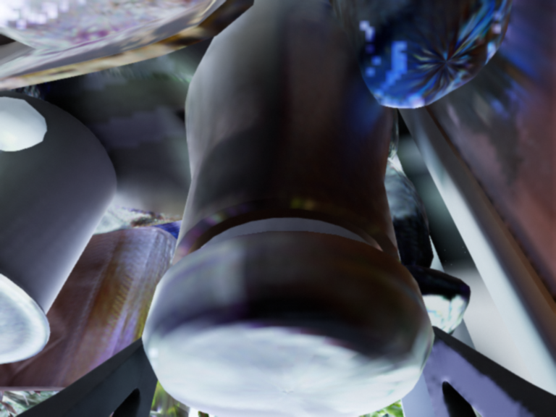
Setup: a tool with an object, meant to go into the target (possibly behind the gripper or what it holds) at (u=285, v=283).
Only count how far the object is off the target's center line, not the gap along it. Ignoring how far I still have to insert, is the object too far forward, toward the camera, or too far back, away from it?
It's too far forward.
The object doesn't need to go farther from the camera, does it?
Yes, it does.
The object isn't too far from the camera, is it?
No, it isn't.
